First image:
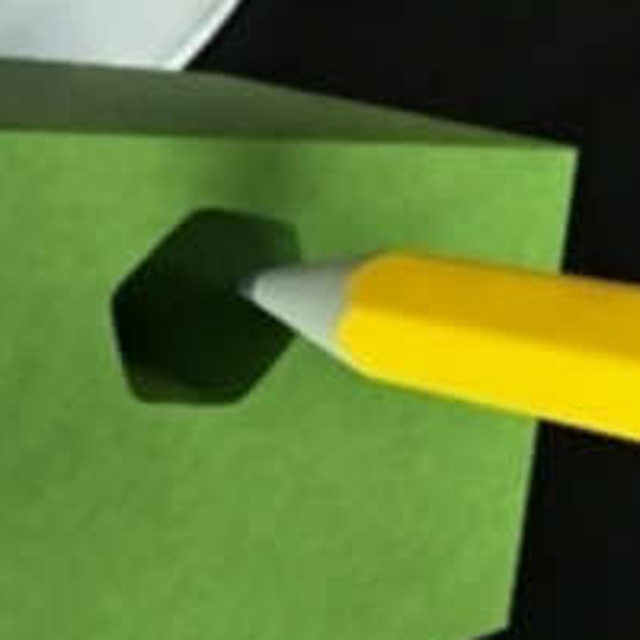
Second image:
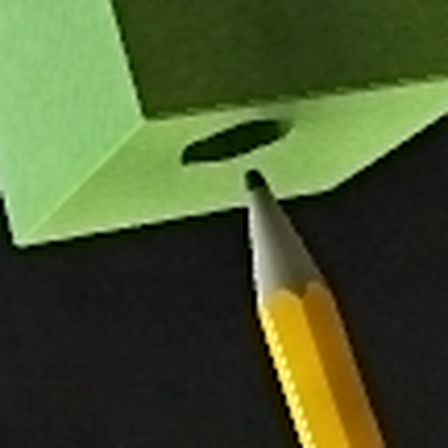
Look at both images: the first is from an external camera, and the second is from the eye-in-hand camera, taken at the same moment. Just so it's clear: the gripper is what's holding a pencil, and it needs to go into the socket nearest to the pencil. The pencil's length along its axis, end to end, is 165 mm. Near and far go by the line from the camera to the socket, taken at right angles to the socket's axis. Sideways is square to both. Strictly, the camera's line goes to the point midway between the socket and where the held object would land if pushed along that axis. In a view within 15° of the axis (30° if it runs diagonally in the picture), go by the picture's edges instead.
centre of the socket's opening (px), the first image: [218, 308]
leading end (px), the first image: [249, 283]
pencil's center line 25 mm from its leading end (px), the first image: [528, 338]
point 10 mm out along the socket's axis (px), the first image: [316, 342]
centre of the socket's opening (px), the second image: [237, 141]
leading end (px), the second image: [251, 170]
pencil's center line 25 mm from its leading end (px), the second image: [326, 396]
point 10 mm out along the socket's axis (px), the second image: [264, 229]
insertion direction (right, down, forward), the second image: [-0.31, -0.92, 0.25]
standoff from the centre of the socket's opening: 4.0 mm
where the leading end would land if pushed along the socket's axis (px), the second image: [240, 134]
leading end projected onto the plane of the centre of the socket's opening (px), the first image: [210, 271]
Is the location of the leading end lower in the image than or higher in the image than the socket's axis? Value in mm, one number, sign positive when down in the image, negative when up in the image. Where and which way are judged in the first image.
-2.0
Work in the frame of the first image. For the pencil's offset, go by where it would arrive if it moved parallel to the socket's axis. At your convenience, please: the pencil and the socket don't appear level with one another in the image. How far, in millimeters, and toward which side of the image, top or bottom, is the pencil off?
Toward the top, 2.0 mm
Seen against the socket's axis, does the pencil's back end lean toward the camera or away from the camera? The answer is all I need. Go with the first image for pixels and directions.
toward
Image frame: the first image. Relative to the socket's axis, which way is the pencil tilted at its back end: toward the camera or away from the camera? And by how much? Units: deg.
toward, 4 degrees
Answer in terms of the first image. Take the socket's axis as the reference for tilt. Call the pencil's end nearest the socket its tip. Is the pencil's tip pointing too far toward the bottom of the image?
Yes
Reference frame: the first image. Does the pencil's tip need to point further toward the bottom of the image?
No
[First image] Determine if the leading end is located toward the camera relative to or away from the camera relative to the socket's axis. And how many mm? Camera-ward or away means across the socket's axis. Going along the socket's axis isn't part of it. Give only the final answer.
toward, 1.7 mm
